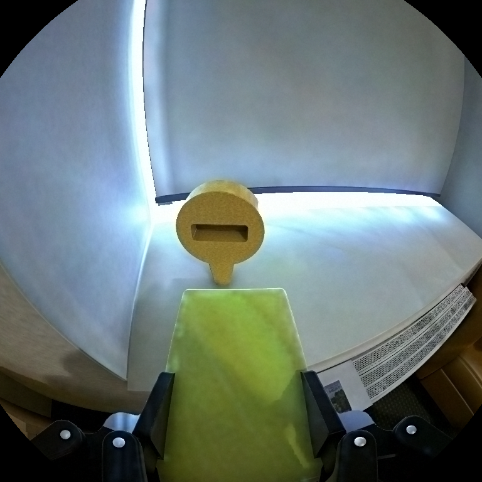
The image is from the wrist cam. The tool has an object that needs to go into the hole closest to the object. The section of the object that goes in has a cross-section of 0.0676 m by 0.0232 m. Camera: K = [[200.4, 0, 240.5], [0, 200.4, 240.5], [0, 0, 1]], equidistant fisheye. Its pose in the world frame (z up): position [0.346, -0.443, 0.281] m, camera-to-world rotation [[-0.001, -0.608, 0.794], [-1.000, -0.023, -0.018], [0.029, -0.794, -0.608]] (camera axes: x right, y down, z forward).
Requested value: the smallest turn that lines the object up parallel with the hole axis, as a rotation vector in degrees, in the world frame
[0, -8, -4]
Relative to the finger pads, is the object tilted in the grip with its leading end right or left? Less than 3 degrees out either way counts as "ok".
ok
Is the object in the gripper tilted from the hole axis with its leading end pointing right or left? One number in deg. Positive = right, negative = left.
-3
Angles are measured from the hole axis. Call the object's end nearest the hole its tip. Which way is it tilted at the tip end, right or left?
left
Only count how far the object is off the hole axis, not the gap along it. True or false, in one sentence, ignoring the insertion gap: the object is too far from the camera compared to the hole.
False, it is not too far from the camera.
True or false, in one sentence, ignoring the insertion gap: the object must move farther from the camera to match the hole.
True, it must move farther from the camera.
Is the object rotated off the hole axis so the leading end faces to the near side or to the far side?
far side
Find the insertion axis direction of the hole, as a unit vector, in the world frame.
[1.00, -0.03, 0.00]
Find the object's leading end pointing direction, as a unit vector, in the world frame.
[0.99, 0.04, -0.14]
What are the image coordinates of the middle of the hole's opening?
(219, 233)
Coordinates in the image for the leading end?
(234, 298)
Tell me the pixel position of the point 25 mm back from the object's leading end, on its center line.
(235, 328)
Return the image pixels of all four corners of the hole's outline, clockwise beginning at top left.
(190, 223), (248, 225), (247, 242), (192, 240)
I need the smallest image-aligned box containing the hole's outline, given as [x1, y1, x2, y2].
[190, 223, 248, 242]
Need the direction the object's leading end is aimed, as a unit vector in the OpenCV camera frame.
[-0.04, -0.49, 0.87]
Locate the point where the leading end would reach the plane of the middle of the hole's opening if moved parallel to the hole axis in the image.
(240, 213)
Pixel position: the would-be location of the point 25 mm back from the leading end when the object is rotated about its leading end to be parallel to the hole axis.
(232, 331)
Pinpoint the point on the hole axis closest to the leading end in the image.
(203, 317)
